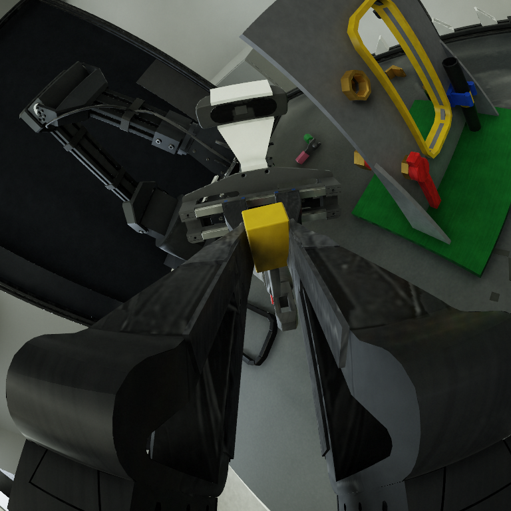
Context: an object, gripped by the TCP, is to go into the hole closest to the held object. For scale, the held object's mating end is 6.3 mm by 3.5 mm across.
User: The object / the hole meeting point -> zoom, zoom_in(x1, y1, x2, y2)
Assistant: zoom_in(210, 180, 340, 310)
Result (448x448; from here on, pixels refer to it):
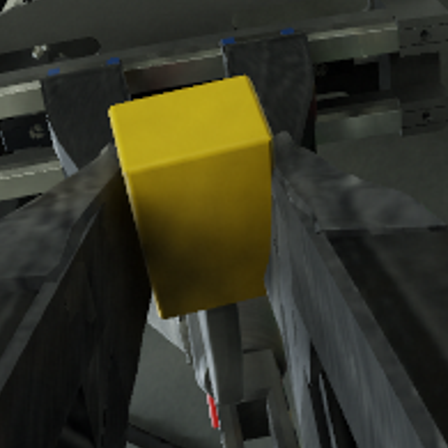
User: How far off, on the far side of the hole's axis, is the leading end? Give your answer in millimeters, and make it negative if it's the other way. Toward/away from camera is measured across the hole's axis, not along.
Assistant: 2.6
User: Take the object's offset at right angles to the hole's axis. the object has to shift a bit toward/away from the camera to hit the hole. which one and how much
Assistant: toward, 2.6 mm
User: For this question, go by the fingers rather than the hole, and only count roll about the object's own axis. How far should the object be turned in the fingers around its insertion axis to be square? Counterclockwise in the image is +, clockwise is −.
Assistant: -11°
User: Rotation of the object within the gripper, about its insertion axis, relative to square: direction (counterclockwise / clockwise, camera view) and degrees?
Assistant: counterclockwise, 11°
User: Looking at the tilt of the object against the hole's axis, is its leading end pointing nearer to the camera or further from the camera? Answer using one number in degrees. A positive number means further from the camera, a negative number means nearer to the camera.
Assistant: 20
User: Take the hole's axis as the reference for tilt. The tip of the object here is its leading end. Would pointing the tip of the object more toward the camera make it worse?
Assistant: No
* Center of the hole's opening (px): [256, 422]
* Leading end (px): [228, 390]
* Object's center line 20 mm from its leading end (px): [215, 305]
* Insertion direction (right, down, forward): [0.16, 0.81, 0.57]
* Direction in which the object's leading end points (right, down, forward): [0.13, 0.57, 0.81]
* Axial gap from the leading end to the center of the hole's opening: 3.5 mm
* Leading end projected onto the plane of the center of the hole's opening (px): [231, 410]
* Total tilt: 20°
